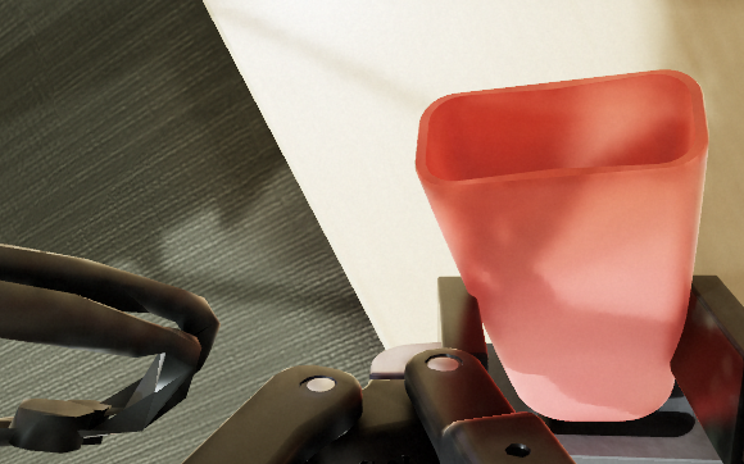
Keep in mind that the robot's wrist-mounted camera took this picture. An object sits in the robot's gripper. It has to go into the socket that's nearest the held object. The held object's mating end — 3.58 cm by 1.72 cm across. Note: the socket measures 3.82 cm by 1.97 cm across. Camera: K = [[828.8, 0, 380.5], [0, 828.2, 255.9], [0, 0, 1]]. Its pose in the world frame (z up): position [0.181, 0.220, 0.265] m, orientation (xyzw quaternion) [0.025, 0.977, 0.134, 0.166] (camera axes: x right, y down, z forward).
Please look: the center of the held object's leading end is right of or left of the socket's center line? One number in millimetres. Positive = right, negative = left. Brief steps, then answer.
Leading end at x=595, y=395, socket at x=614, y=405
Gap along the axis ≈ 4.6 mm
Pushed straight in, it lands at x=597, y=407
Its miss has a component of 17.3 px left
Scale that way ≈ 4.05 px/mm
Offset = 17.3 / 4.05 = 4.3 mm
Answer: -4.3
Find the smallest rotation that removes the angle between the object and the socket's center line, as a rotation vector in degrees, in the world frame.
[20, 2, 3]
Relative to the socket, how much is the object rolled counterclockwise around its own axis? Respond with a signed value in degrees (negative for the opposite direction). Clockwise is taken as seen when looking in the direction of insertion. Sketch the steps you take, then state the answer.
Across its leading end, its midline runs from x=556, y=395 to x=636, y=394
Matched to the socket, that would run from x=556, y=393 to x=636, y=396
So it's rolled about 3° counterclockwise
Answer: 3
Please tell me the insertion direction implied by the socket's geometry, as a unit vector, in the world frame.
[-0.05, 0.92, -0.39]
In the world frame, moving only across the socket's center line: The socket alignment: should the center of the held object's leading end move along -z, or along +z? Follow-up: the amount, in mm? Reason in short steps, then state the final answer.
Move right ≈ 4.3 mm, along [-0.99, -0.10, -0.13]
Move farther from the camera ≈ 0.2 mm, along [0.16, -0.38, -0.91]
z: 4.3 × -0.13 + 0.2 × -0.91 = -0.7 mm
Answer: 0.7 mm -z
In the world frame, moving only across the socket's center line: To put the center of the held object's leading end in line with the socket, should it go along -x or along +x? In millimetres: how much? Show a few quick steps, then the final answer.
Move right ≈ 4.3 mm, along [-0.99, -0.10, -0.13]
Move farther from the camera ≈ 0.2 mm, along [0.16, -0.38, -0.91]
x: 4.3 × -0.99 + 0.2 × 0.16 = -4.2 mm
Answer: 4.2 mm -x
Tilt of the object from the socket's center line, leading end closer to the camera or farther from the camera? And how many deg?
20 degrees farther
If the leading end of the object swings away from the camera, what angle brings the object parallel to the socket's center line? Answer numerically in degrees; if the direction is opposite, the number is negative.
-20
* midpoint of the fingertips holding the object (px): x=571, y=319
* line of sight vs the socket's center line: 42 degrees
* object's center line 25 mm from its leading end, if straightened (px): x=584, y=322
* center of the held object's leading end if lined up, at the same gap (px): x=613, y=393
